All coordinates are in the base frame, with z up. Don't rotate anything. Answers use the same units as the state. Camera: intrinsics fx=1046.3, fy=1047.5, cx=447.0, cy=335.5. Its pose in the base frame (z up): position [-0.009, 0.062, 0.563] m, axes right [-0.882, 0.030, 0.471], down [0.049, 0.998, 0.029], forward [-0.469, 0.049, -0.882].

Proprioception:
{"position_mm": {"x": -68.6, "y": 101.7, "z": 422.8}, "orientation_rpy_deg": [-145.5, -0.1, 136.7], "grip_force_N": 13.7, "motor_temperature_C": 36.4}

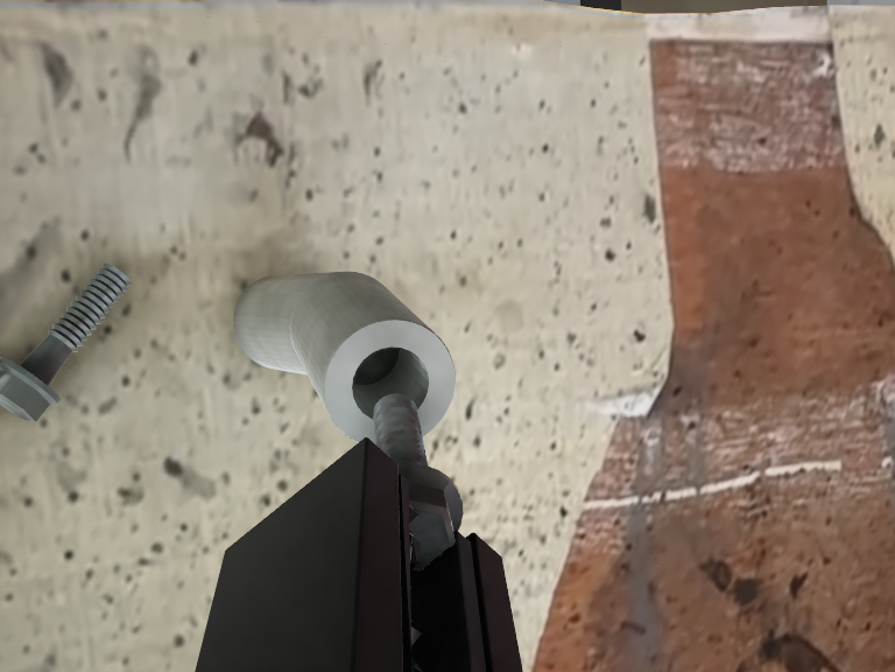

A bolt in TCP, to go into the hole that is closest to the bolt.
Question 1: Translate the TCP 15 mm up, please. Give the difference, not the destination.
{"x": 0.0, "y": 0.0, "z": 15.0}
